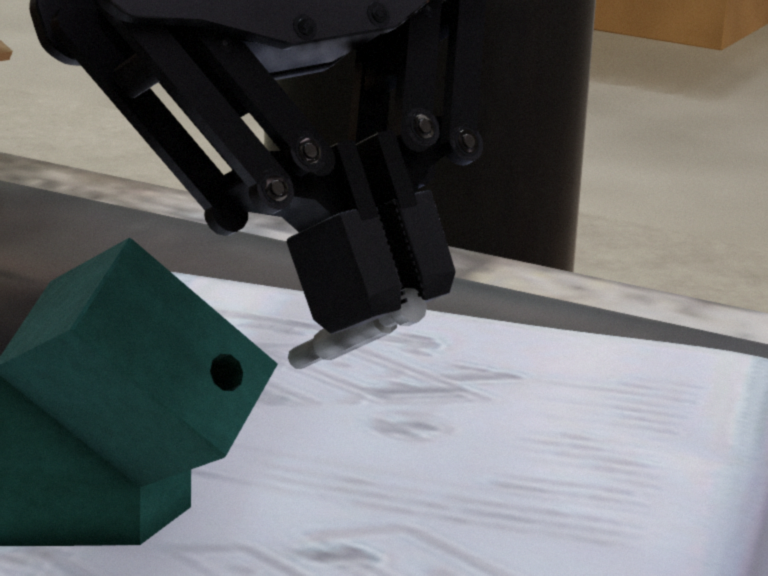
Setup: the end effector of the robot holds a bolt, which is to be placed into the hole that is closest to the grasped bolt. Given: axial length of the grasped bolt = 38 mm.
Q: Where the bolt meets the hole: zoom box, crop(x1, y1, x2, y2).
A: crop(150, 240, 410, 500)
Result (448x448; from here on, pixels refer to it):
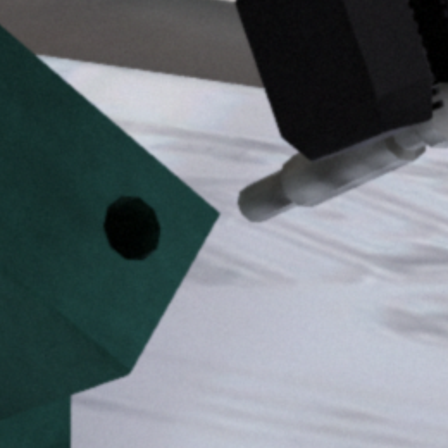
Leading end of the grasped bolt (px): (254, 204)
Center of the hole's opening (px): (132, 228)
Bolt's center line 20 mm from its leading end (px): (354, 157)
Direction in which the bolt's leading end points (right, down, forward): [-0.57, 0.28, 0.78]
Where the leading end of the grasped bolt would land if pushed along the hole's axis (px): (169, 238)

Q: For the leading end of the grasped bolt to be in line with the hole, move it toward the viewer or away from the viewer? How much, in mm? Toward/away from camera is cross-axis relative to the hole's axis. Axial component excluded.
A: 4.3 mm toward

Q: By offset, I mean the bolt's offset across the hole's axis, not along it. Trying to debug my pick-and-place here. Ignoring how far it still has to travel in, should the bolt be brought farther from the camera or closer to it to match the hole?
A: Closer

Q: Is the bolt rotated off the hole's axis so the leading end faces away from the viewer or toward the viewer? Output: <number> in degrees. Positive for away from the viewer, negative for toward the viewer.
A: +1

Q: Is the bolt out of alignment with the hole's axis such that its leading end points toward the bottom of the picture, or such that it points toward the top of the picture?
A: Down

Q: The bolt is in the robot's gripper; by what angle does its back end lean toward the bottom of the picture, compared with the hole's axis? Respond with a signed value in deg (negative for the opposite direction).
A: -2
